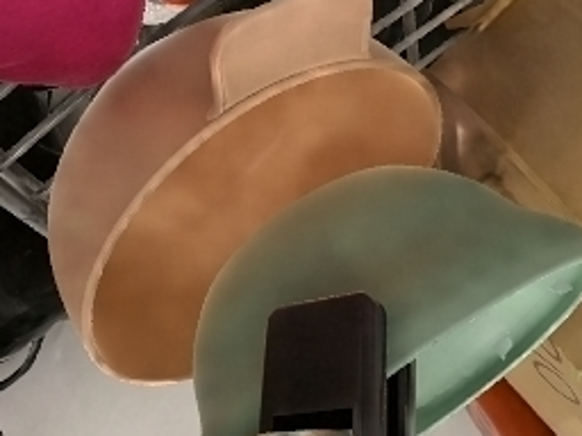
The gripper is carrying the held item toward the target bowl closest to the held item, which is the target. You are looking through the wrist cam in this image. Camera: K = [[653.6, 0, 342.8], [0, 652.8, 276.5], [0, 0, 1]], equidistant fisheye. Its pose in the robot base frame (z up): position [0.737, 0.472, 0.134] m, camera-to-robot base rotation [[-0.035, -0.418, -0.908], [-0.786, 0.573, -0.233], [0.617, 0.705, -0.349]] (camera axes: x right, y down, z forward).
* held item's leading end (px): (321, 260)
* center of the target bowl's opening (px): (281, 244)
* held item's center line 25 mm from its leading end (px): (369, 329)
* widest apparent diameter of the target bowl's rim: 416 px
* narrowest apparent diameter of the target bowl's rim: 196 px
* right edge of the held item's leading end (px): (431, 182)
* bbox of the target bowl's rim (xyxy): [91, 70, 436, 379]
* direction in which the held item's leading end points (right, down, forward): [-0.54, -0.76, 0.36]
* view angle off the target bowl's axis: 64°
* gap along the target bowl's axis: 7 mm
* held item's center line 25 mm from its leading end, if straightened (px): (376, 324)
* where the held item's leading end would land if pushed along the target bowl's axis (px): (307, 244)
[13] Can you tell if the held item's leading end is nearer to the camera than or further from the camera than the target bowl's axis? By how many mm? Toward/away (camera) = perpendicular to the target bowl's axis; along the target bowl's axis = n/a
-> 11 mm further
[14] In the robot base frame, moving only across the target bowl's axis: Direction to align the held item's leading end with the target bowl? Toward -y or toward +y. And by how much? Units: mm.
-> 8 mm +y
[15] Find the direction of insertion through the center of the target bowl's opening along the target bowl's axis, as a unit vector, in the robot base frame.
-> [0.00, 0.00, -1.00]
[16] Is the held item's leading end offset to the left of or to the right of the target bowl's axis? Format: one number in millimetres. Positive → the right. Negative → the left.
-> 5
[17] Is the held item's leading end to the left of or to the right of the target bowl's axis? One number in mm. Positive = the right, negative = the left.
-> 5
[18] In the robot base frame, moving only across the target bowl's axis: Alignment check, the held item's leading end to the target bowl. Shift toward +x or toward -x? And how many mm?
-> 10 mm +x
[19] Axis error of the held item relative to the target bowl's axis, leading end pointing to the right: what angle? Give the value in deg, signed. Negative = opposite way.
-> 6
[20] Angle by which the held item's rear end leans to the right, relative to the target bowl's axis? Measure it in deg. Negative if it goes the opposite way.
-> -6
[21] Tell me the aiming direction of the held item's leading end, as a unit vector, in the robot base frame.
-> [0.01, -0.10, -1.00]
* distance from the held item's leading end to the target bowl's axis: 13 mm
